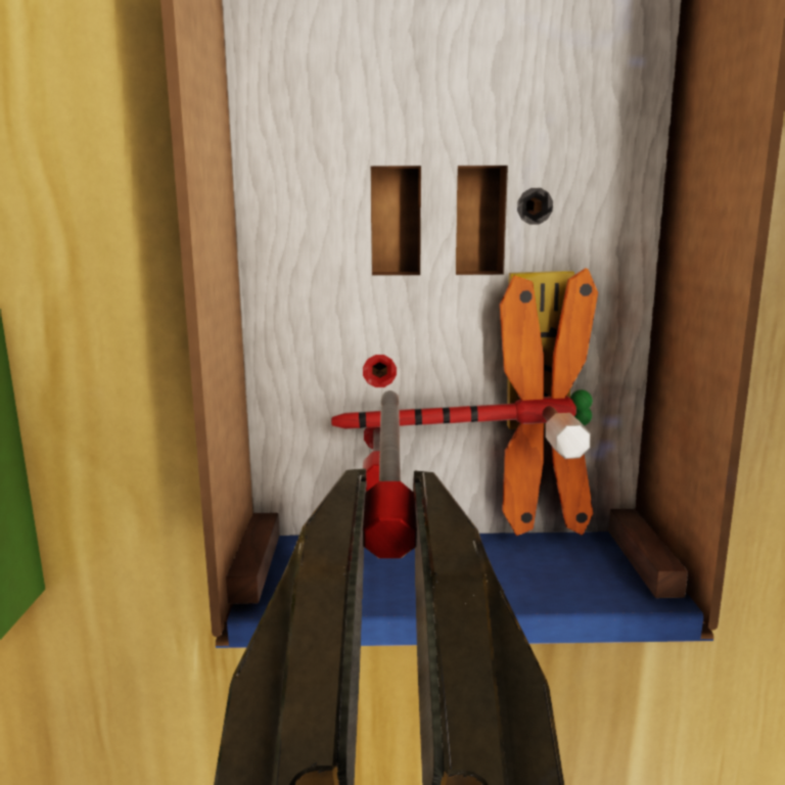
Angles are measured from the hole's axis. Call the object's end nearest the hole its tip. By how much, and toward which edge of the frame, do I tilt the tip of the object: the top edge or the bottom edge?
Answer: 14° toward the bottom edge

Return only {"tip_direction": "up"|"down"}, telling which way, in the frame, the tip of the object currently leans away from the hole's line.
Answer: {"tip_direction": "up"}

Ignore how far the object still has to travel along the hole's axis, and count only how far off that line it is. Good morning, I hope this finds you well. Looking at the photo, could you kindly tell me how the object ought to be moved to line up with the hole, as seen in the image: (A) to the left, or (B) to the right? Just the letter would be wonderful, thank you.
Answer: A

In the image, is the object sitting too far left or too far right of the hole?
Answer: Right

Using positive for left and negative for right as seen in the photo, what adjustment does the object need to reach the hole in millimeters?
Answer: +2 mm

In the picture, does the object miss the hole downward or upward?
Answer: It misses upward in the picture.
